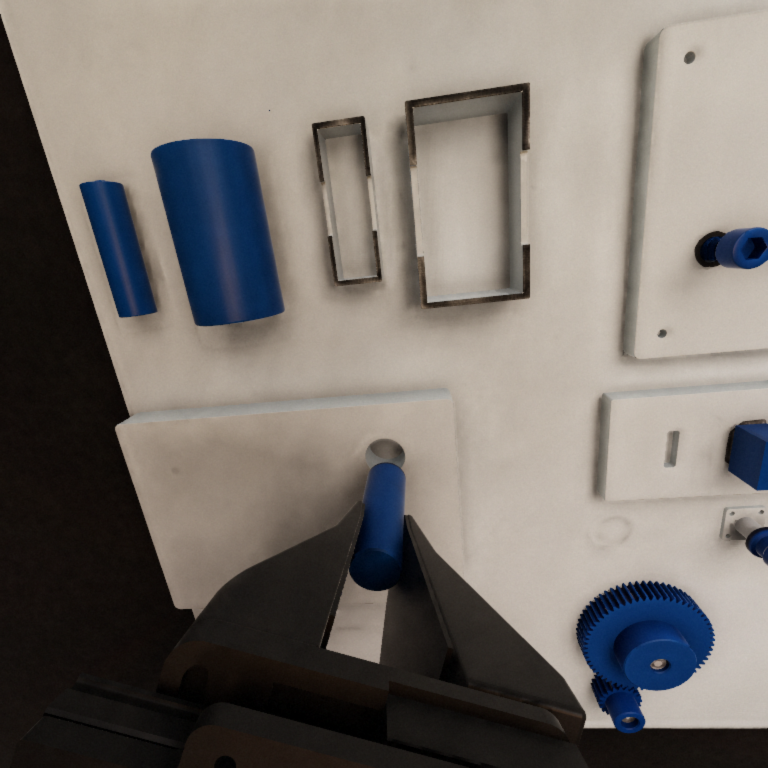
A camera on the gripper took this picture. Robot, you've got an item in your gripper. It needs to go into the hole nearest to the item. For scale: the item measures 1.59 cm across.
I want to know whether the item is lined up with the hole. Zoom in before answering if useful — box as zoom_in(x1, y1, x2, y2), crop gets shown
zoom_in(300, 360, 510, 570)
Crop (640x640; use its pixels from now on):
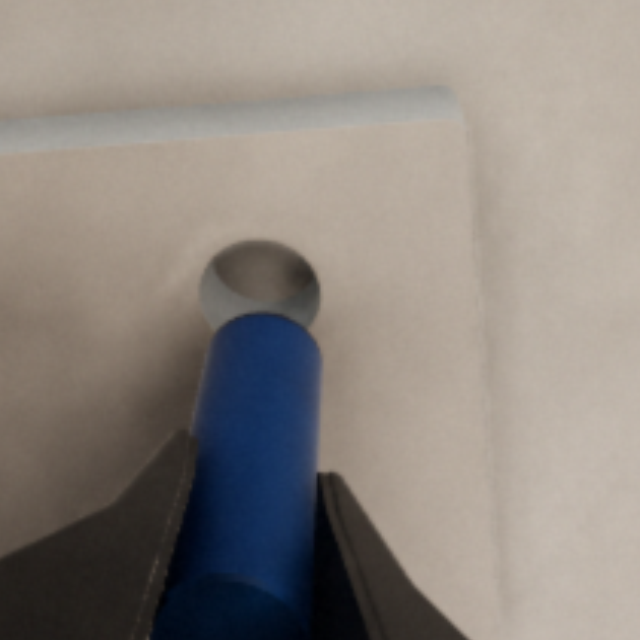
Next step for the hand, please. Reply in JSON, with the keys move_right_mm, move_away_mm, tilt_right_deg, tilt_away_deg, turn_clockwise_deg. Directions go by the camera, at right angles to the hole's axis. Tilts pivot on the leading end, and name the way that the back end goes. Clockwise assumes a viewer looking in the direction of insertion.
{"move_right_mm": -1.8, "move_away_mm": -3.7, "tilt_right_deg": 0, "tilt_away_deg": -1, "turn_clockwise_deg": 0}
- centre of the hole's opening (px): (259, 295)
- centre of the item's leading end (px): (264, 362)
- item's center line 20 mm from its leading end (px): (252, 452)
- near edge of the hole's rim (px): (266, 241)
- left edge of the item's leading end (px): (205, 354)
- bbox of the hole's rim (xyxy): [199, 241, 319, 348]
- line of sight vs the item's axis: 32°
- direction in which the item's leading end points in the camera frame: [0.07, -0.32, 0.94]
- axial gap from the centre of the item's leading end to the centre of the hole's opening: 11.3 mm
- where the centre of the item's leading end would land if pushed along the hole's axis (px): (268, 320)
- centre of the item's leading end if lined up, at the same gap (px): (253, 336)
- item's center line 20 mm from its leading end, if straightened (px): (253, 451)
